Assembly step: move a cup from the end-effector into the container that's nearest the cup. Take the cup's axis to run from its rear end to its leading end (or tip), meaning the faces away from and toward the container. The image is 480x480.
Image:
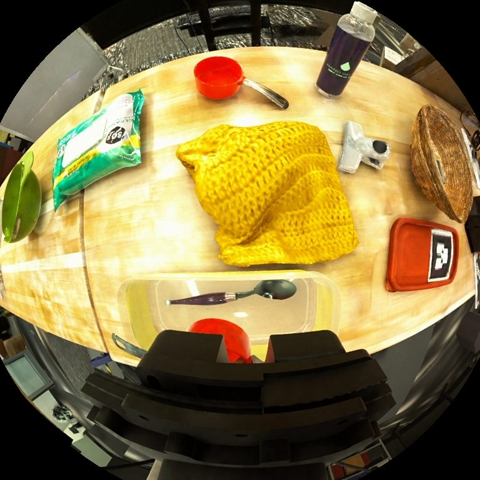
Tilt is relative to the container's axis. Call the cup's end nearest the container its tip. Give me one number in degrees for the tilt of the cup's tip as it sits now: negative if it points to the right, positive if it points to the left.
+5°

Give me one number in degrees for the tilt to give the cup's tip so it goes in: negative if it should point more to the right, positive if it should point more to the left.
-5°

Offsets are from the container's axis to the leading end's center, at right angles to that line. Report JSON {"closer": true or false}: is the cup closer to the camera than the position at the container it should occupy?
{"closer": false}

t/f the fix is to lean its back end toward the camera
true

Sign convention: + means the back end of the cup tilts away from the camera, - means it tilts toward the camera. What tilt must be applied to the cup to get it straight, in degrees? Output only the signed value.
-13

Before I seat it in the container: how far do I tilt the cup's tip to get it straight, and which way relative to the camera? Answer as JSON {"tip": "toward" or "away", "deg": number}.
{"tip": "away", "deg": 13}
